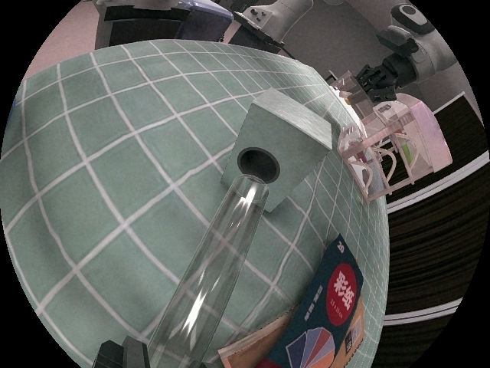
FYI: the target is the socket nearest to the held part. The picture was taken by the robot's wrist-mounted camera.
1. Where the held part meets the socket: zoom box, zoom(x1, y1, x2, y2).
zoom(110, 100, 360, 350)
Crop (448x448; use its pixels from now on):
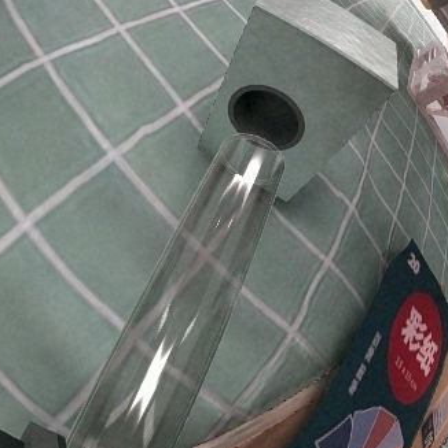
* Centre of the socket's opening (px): [265, 119]
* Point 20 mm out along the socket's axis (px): [240, 162]
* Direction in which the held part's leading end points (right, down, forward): [0.33, -0.69, 0.65]
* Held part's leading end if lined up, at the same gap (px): [242, 158]
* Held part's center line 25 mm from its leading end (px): [218, 234]
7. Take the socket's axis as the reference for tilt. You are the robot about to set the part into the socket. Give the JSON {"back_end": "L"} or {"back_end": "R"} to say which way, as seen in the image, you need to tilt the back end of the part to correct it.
{"back_end": "L"}
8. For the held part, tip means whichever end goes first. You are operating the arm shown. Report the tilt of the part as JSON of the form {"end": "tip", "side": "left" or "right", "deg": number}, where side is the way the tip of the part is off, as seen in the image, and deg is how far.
{"end": "tip", "side": "left", "deg": 4}
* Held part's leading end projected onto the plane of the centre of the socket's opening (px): [273, 119]
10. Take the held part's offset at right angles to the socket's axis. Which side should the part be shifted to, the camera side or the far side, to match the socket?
The far side, 2 mm.
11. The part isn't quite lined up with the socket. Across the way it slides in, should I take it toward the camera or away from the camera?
away
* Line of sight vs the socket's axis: 43 deg
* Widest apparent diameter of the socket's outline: 70 px
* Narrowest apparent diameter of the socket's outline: 51 px
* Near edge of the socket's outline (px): [278, 95]
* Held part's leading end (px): [252, 159]
